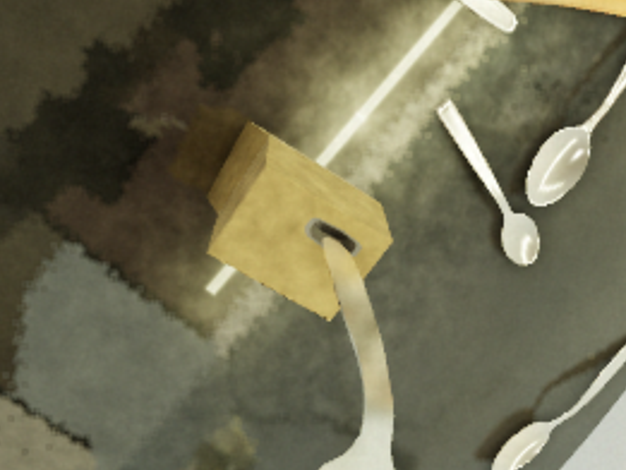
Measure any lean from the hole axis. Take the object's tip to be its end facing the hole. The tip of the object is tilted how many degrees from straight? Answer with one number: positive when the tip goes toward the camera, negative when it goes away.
-6°
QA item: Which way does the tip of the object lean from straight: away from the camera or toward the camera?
The tip leans 6° away from the camera.
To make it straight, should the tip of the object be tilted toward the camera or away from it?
The tip should be tilted 6° toward the camera.
